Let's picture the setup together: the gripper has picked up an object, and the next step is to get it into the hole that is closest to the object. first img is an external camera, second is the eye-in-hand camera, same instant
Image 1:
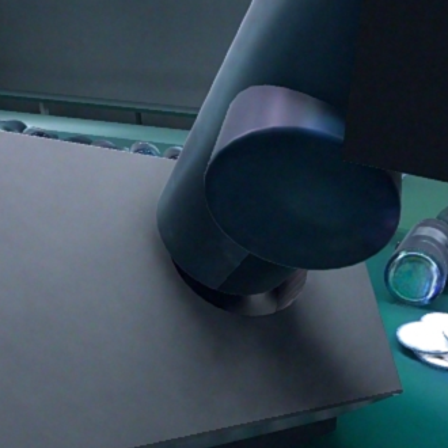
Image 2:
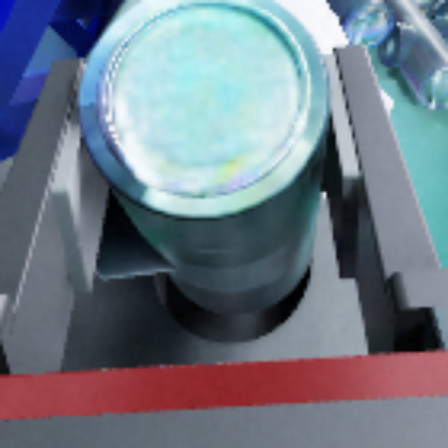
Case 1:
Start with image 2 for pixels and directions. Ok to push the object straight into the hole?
No. Tilt the object's rear end 3 degrees to the far side, pivoting on its leading end. Shift the object 3.4 mm left and 5.8 mm to the near side. Then push it straight in.
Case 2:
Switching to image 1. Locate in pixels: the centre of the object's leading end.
(231, 232)
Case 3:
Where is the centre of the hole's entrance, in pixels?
(244, 249)
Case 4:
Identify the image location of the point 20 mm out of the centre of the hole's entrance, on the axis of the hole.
(267, 218)
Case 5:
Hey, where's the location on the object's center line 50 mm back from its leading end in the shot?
(308, 132)
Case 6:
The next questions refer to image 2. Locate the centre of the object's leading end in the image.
(237, 231)
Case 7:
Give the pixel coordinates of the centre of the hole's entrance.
(232, 256)
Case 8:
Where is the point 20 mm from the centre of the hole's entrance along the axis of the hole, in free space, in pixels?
(226, 237)
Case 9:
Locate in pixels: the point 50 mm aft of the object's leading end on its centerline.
(225, 183)
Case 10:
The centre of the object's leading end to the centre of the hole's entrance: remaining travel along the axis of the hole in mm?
3.1 mm
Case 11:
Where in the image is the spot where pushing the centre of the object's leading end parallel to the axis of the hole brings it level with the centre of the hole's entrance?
(238, 234)
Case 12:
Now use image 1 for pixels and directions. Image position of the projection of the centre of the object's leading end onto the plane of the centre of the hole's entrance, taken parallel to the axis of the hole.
(228, 236)
